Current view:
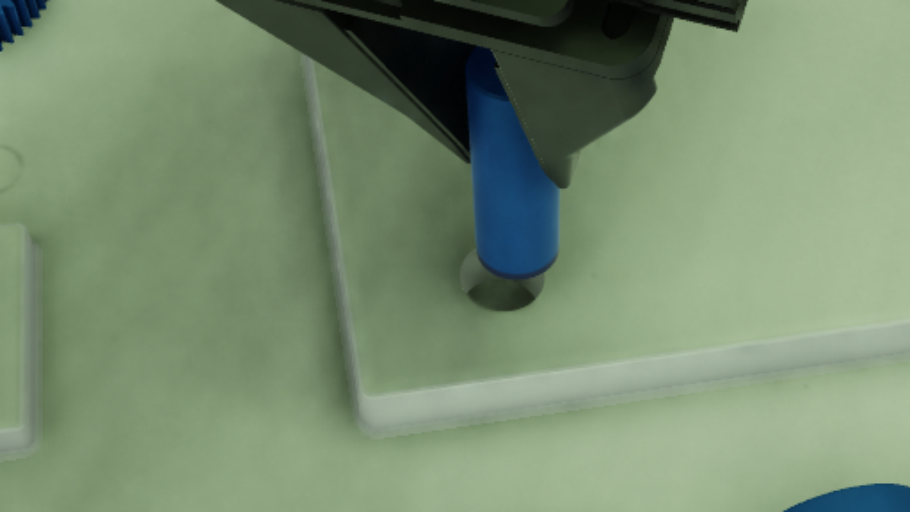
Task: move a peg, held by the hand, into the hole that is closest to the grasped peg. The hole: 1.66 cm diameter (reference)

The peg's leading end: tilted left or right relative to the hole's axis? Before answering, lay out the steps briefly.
Leading end at (517, 248)
30 mm back along its center line: (514, 143)
If it were straight, that would be at (525, 149)
The difference has a component of 12.0 px left
At about 5.67 px/mm, that's 12.0 / 5.67 = 2.1 mm
Its top leans asin(2.1 / 30) = 4° that way, so its leading end points right
=> right

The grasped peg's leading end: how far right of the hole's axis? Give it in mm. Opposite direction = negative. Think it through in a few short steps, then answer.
Leading end at (517, 248), hole at (502, 275)
Gap along the axis ≈ 11.5 mm
Pushed straight in, it lands at (515, 282)
Its miss has a component of 13.2 px right
Scale that way ≈ 5.0 px/mm
Offset = 13.2 / 5.0 = 2.6 mm
=> 2.6

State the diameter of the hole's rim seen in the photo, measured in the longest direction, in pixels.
83

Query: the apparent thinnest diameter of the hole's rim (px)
69

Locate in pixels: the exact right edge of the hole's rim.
(544, 278)

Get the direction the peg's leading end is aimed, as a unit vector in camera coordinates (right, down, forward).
[0.06, 0.62, 0.78]

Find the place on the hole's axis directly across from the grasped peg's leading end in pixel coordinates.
(504, 241)

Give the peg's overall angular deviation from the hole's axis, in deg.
5
